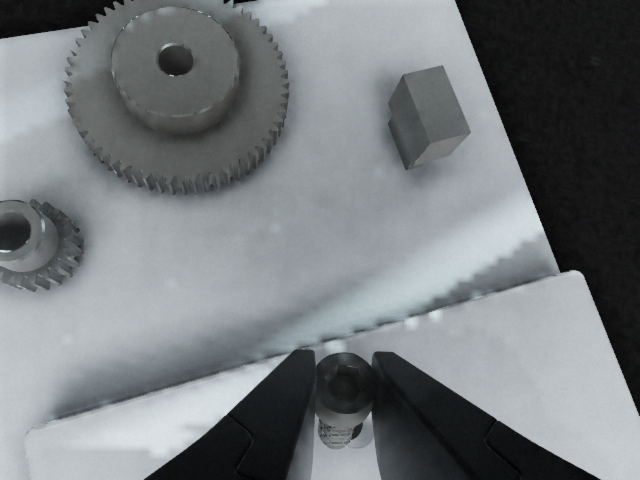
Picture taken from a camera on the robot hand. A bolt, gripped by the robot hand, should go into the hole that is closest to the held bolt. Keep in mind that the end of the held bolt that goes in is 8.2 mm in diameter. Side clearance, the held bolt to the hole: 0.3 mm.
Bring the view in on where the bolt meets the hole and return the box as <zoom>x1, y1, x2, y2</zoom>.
<zoom>250, 310, 420, 480</zoom>
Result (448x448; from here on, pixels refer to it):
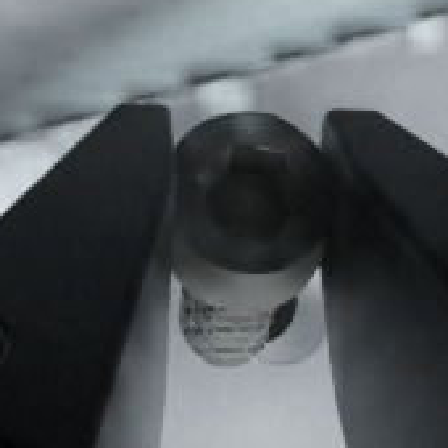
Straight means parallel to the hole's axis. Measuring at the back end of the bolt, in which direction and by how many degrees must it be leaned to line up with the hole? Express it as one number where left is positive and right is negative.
-5°
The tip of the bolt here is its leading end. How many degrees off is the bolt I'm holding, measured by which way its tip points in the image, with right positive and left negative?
5°
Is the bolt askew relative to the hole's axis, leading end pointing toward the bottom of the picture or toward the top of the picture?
down
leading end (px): [224, 319]
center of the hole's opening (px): [283, 311]
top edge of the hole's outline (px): [282, 261]
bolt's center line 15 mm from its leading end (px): [236, 256]
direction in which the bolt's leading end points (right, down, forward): [-0.04, 0.62, 0.78]
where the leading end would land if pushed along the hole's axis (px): [213, 313]
